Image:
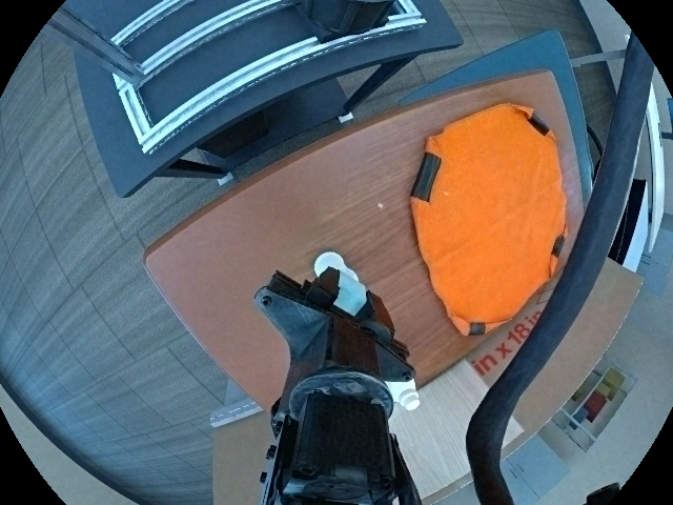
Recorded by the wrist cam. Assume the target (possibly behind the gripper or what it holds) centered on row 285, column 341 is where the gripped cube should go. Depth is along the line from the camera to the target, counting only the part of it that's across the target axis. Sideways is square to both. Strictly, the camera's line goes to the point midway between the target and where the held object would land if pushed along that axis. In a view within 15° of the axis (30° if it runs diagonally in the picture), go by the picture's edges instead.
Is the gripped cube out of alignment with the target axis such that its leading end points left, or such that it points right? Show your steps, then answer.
Leading end at (343, 289)
20 mm back along its center line: (342, 302)
If it were straight, that would be at (350, 300)
The difference has a component of 7.5 px left
At about 1.45 px/mm, that's 7.5 / 1.45 = 5.2 mm
Its tail end leans asin(5.2 / 20) = 15° that way, so its leading end points right
Answer: right
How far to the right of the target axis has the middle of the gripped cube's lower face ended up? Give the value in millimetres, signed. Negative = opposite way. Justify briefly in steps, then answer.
Leading end at (343, 289), target at (341, 285)
Gap along the axis ≈ 6.4 mm
Pushed straight on, it lands at (341, 286)
Its miss has a component of 0.2 px left
Scale that way ≈ 1.28 px/mm
Offset = 0.2 / 1.28 = 0.2 mm
Answer: -0.2
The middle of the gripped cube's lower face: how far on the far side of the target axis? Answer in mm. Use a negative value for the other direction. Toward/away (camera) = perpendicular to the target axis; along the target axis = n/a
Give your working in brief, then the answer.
Leading end at (343, 289), target at (341, 285)
Gap along the axis ≈ 6.4 mm
Pushed straight on, it lands at (341, 286)
Its miss has a component of 0.2 px to the far side
Scale that way ≈ 1.14 px/mm
Offset = 0.2 / 1.14 = 0.2 mm
Answer: +0.2
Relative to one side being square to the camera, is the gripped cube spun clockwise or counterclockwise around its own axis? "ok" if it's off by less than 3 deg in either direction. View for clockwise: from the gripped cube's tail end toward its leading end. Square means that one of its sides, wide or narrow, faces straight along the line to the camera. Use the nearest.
clockwise
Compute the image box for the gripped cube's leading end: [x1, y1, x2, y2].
[320, 268, 365, 308]
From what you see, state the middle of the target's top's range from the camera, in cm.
20.0 cm
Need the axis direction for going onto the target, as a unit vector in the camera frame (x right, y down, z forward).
[-0.22, -0.27, 0.94]
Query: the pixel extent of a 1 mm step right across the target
1.3
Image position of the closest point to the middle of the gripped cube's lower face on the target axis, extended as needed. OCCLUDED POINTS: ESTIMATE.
(343, 289)
